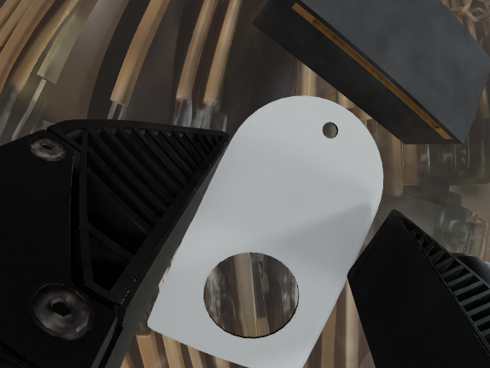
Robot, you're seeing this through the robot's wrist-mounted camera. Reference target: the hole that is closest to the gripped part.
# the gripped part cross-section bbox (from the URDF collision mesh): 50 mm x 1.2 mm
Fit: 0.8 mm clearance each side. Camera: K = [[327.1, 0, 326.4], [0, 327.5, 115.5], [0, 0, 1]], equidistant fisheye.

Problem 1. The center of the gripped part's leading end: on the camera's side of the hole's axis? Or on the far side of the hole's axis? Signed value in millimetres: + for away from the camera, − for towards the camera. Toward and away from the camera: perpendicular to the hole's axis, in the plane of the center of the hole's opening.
14

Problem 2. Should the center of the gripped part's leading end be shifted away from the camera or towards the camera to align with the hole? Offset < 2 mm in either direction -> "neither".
towards

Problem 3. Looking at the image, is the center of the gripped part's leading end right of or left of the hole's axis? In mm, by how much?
left, 7 mm

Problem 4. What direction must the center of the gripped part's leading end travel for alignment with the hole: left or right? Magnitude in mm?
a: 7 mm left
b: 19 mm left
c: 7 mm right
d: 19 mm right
c

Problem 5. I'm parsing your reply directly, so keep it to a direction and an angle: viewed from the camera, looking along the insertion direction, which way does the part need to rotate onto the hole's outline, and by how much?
clockwise 9°

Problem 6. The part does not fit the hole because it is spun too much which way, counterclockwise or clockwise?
counterclockwise

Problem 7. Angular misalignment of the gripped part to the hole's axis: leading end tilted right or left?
left
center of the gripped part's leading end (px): [340, 106]
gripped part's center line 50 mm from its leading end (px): [271, 254]
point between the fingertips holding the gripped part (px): [293, 209]
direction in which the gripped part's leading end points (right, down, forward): [0.41, -0.86, 0.30]
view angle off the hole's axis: 62 deg
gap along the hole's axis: 8 mm
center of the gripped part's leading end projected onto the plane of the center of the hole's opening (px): [353, 85]
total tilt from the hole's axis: 5 deg
